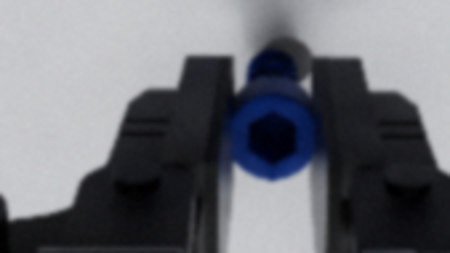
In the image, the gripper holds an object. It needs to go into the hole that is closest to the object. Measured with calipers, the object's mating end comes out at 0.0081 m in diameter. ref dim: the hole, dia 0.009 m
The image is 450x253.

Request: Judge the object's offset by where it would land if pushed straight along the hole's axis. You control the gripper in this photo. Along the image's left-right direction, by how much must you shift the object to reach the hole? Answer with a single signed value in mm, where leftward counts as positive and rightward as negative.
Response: -2.4 mm
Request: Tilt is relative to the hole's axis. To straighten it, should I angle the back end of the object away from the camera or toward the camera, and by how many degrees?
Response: Away from the camera, 14 degrees
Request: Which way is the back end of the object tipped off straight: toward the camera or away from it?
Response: The back end is tipped toward the camera.
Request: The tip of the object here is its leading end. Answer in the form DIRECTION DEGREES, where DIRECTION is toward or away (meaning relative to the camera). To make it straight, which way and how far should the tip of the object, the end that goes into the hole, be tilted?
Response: toward 14
